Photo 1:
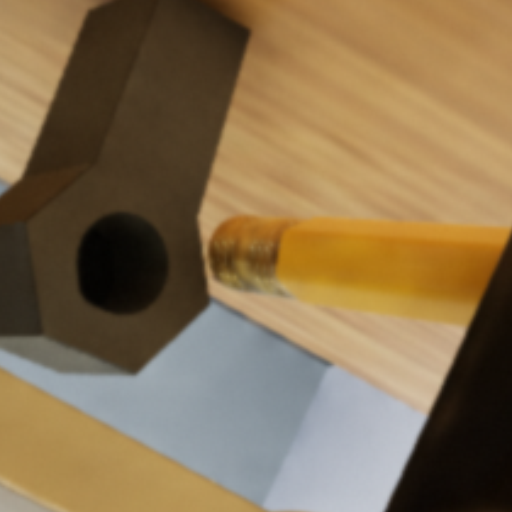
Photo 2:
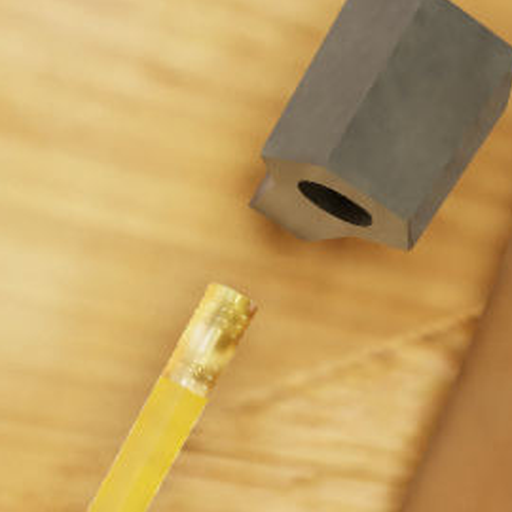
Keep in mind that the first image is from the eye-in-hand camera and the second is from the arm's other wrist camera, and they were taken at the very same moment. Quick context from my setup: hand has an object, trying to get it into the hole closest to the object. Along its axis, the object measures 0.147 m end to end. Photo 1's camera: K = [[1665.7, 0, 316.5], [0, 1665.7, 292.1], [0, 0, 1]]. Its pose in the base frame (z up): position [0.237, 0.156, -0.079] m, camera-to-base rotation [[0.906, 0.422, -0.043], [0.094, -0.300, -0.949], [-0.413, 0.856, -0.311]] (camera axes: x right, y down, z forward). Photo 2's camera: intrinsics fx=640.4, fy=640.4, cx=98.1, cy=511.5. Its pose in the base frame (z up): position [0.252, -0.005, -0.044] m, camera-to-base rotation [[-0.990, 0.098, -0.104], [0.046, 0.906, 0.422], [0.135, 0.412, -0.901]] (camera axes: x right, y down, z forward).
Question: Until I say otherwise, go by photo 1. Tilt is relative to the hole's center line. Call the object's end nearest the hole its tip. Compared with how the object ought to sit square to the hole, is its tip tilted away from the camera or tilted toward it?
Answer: Away from the camera
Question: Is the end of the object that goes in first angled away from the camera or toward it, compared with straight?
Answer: away
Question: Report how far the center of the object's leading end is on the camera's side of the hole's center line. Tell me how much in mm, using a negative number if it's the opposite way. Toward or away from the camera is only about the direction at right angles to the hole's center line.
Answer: -5
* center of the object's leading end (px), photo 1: (239, 254)
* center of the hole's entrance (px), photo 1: (121, 265)
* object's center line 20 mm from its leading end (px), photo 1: (350, 265)
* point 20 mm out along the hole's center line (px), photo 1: (223, 255)
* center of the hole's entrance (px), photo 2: (335, 204)
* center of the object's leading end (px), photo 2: (235, 296)
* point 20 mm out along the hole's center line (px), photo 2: (245, 351)
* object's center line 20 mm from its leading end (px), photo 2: (161, 431)
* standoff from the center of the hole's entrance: 15 mm
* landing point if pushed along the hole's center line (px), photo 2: (300, 187)
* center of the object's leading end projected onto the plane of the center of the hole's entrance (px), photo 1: (164, 261)
